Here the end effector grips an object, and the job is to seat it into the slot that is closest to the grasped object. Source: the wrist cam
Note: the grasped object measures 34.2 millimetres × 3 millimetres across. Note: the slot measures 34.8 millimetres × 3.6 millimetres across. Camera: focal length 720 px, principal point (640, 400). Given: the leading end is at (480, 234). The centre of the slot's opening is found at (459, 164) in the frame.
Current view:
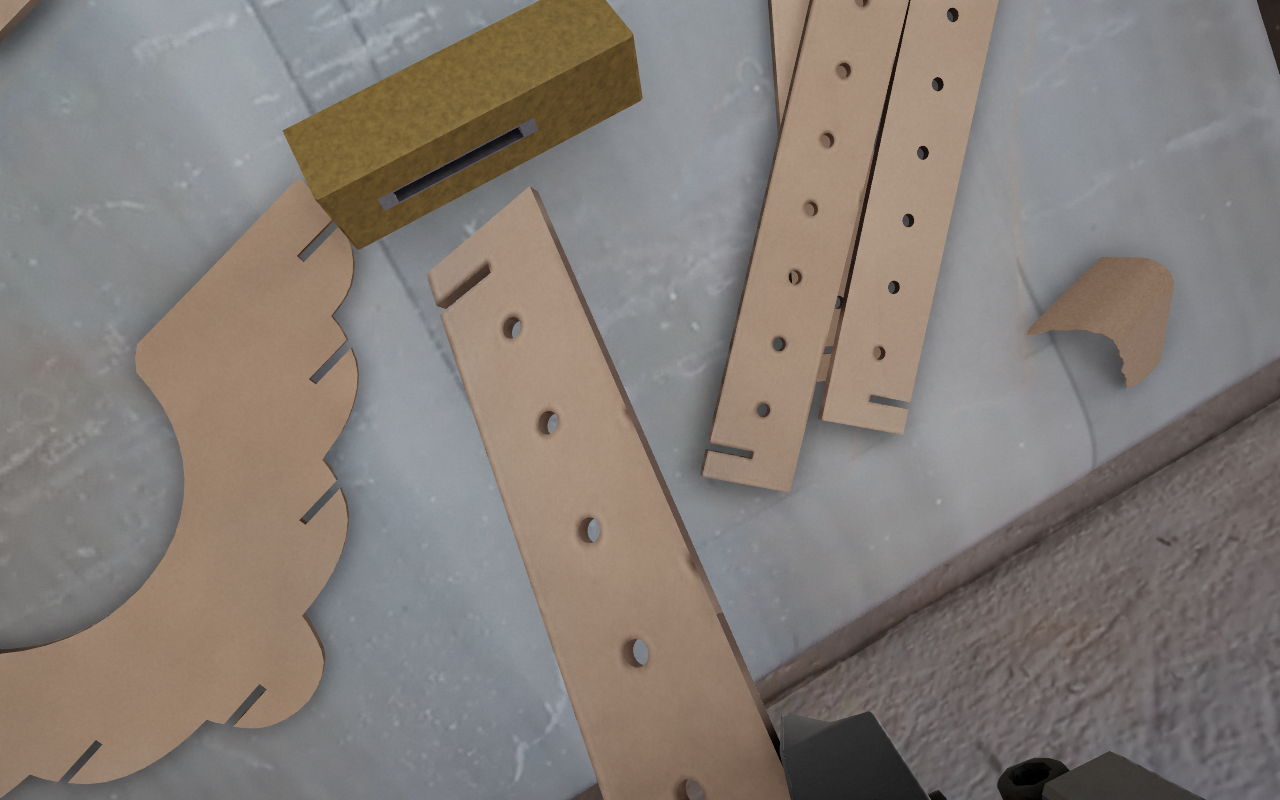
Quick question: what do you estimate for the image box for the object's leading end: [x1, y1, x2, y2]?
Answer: [425, 186, 537, 278]

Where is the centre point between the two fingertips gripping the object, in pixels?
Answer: (693, 779)

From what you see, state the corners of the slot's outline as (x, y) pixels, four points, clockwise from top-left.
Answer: (393, 192), (519, 126), (523, 136), (399, 202)

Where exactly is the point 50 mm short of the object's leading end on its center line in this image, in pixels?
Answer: (551, 417)

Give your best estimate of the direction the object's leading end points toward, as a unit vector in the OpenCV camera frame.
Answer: [-0.38, -0.84, 0.38]

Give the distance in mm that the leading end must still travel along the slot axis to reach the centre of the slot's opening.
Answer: 22 mm

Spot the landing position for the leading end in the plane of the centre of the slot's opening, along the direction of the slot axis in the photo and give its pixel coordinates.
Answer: (442, 170)

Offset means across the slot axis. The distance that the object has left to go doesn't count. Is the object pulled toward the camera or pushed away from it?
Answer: pulled

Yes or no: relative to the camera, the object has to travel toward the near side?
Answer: No

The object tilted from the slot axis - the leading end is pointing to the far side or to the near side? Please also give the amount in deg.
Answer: near side, 0.1°

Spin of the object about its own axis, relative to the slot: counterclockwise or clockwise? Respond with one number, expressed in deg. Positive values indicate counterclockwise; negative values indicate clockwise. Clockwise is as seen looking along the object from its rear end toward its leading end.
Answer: +25.6

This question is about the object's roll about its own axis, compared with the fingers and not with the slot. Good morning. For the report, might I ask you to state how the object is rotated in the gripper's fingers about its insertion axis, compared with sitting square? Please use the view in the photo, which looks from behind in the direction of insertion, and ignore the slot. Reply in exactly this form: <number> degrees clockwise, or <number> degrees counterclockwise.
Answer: 21.2 degrees counterclockwise

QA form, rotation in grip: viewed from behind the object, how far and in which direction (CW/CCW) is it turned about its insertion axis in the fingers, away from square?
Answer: 21.2° CCW
